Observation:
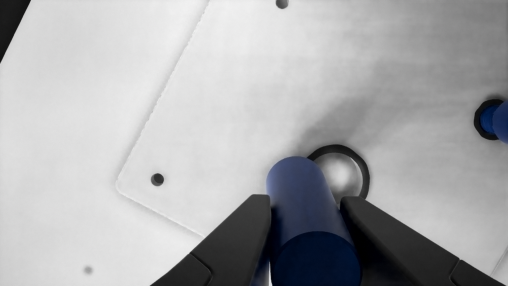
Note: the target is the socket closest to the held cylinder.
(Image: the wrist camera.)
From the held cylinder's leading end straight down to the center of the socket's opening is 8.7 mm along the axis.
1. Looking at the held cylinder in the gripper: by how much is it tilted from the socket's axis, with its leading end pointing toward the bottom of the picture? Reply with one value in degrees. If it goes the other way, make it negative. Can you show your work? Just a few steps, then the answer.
Leading end at (295, 184)
30 mm back along its center line: (306, 229)
If it were straight, that would be at (308, 210)
The difference has a component of 19.5 px toward the bottom of the picture
At about 4.62 px/mm, that's 19.5 / 4.62 = 4.2 mm
Its rear end leans asin(4.2 / 30) = 8° that way, so its leading end points toward the top of the picture
Answer: -8

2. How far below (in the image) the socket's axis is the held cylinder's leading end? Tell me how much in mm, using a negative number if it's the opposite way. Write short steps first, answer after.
Leading end at (295, 184), socket at (333, 182)
Gap along the axis ≈ 8.7 mm
Pushed straight in, it lands at (292, 178)
Its miss has a component of 3.1 px toward the top of the picture
Scale that way ≈ 3.41 px/mm
Offset = 3.1 / 3.41 = 0.9 mm
Answer: -0.9

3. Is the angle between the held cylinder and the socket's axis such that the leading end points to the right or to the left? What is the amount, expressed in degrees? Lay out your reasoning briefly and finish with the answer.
Leading end at (295, 184)
30 mm back along its center line: (306, 229)
If it were straight, that would be at (308, 210)
The difference has a component of 2.0 px to the left
At about 4.71 px/mm, that's 2.0 / 4.71 = 0.4 mm
Its rear end leans asin(0.4 / 30) = 1° that way, so its leading end points to the right
Answer: 1° right

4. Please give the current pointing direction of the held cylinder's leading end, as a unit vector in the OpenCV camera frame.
[0.01, -0.24, 0.97]

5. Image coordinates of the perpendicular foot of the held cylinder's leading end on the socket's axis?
(339, 187)
